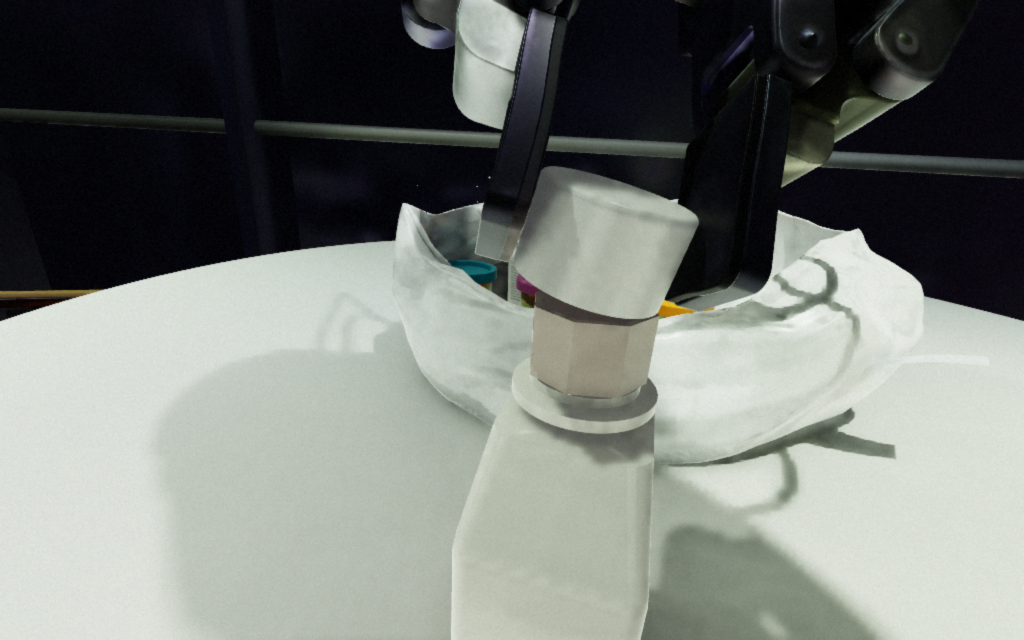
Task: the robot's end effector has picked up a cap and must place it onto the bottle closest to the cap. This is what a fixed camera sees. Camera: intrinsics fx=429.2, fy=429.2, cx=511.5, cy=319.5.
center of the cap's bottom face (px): (586, 279)
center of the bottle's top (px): (594, 302)
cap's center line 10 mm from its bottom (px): (604, 232)
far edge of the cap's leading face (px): (590, 258)
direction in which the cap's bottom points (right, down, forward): [-0.26, 0.85, 0.45]
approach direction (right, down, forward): [-0.06, 0.94, 0.34]
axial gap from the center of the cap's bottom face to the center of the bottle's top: 3.9 mm
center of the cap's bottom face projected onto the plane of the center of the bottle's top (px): (583, 298)
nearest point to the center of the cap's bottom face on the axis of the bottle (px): (596, 283)
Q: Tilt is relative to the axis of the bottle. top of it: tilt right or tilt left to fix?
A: left
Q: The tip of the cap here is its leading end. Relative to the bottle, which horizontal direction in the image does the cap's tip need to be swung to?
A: Right
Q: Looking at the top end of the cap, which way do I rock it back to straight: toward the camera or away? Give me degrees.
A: Away from the camera, 5°
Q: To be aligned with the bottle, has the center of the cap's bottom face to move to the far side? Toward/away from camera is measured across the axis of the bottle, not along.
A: no
